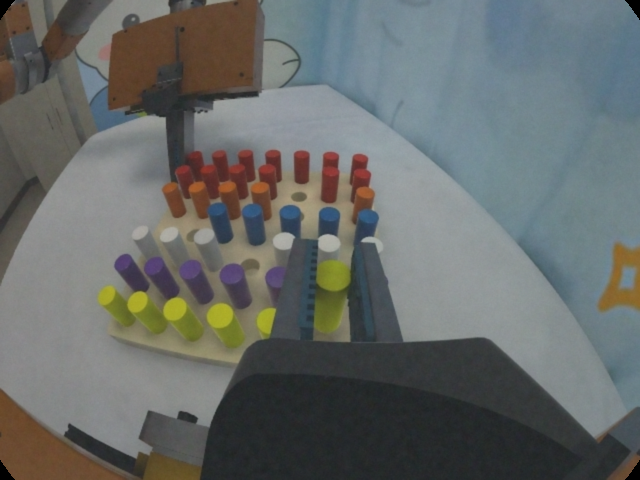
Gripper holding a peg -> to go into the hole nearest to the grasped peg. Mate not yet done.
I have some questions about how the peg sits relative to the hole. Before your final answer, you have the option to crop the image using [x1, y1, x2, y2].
[250, 250, 380, 380]
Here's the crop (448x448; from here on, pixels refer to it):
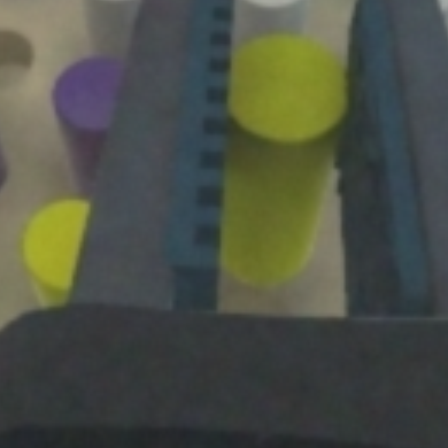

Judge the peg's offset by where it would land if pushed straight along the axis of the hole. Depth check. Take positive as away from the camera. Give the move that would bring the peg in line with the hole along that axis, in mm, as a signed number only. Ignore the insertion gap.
-4.1

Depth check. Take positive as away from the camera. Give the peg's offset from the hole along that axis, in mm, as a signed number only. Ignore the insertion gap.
+4.1

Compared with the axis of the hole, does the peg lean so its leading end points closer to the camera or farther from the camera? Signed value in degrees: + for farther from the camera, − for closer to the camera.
0.5
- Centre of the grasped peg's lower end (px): [262, 241]
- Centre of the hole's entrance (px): [250, 326]
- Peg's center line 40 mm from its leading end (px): [285, 85]
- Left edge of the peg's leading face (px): [213, 234]
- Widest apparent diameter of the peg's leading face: 99 px
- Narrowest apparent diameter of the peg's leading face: 88 px
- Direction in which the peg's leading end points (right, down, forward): [-0.04, 0.67, 0.74]
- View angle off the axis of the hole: 20.3 degrees
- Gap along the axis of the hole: 2.50 cm
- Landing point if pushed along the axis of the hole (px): [253, 304]
